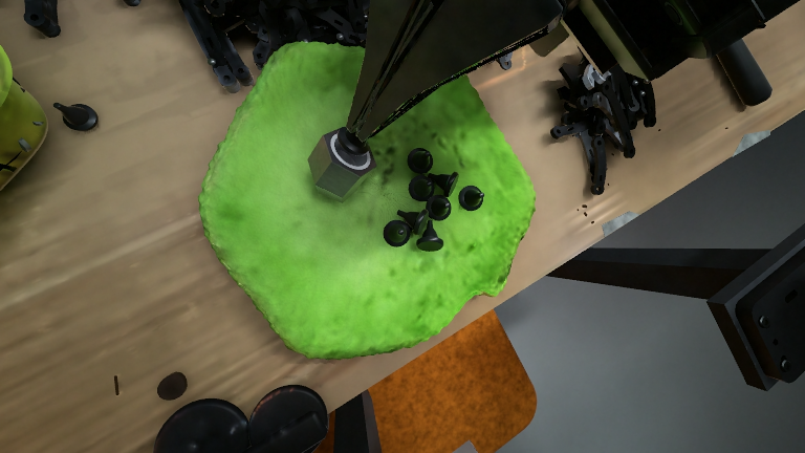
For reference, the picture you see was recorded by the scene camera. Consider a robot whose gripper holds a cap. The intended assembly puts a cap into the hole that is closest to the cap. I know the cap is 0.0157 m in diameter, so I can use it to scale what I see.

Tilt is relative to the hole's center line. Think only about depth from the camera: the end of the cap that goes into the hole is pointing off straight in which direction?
Toward the camera

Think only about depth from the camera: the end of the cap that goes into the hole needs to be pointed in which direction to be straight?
Away from the camera

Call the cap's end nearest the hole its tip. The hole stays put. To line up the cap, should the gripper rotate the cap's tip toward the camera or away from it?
Rotate the tip 5.3° away from the camera.

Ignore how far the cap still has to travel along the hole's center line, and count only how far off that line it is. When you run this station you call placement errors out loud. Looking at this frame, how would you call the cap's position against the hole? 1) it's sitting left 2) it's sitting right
1
